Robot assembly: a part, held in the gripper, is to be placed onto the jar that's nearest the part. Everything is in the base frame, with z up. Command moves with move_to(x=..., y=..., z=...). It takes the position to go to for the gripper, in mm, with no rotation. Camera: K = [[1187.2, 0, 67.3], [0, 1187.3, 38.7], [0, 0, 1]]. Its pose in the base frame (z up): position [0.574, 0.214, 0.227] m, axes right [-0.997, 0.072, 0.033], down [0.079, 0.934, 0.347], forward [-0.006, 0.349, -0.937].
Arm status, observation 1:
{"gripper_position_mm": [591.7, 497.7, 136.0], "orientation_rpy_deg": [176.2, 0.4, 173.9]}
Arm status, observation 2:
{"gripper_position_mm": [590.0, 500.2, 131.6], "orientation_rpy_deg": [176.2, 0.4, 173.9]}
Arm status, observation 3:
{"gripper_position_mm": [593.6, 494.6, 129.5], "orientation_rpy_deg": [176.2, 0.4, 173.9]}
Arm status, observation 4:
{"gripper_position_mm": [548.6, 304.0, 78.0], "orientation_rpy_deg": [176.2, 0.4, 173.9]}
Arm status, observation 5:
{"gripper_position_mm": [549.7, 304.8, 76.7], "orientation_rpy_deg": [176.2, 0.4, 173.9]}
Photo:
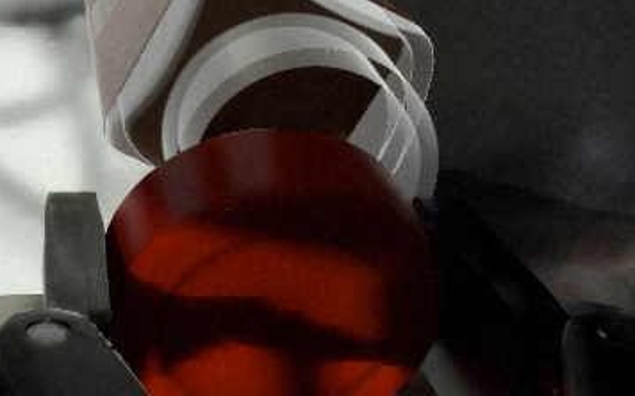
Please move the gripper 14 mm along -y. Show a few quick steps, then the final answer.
Now at [549.7, 304.8, 76.7]
Move by [0.0, -14.0, 0.0]
x: 549.7 + 0.0 = 549.7
y: 304.8 - 14.0 = 290.8
z: 76.7 + 0.0 = 76.7
Answer: move_to(x=549.7, y=290.8, z=76.7)

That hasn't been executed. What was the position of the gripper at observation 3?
[593.6, 494.6, 129.5]
